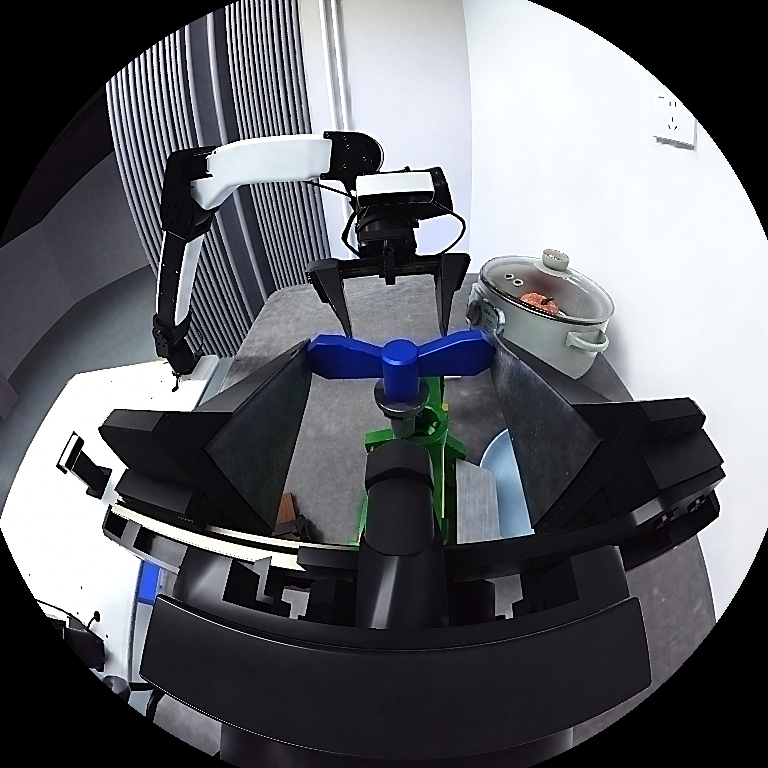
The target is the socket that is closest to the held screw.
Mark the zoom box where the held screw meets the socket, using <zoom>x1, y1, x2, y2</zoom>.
<zoom>350, 340, 490, 480</zoom>
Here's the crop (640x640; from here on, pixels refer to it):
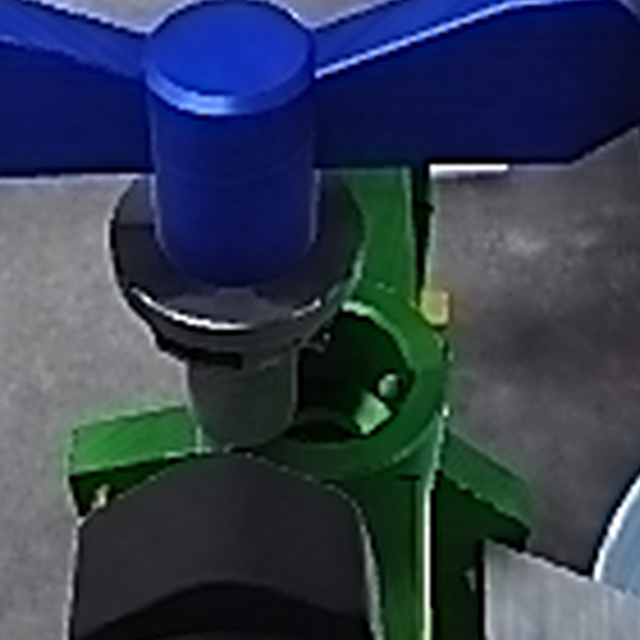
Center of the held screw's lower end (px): (242, 408)
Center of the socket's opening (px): (321, 367)
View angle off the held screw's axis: 34.2 degrees
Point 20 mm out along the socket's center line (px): (326, 251)

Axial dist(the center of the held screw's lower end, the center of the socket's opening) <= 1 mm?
Yes
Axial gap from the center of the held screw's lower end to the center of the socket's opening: 0.7 mm
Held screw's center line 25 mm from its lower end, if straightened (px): (237, 259)
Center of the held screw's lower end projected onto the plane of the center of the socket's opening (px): (242, 412)

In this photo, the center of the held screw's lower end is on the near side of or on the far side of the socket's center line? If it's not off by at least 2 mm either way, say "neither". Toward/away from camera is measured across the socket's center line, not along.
Near side

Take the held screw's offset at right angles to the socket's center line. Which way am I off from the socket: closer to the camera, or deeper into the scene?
Closer to the camera.

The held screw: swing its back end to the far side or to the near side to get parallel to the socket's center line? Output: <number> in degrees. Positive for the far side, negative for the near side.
1.0

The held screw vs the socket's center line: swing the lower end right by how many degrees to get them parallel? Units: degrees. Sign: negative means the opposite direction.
0.1

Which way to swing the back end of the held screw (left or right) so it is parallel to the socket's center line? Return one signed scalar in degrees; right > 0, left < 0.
-0.1
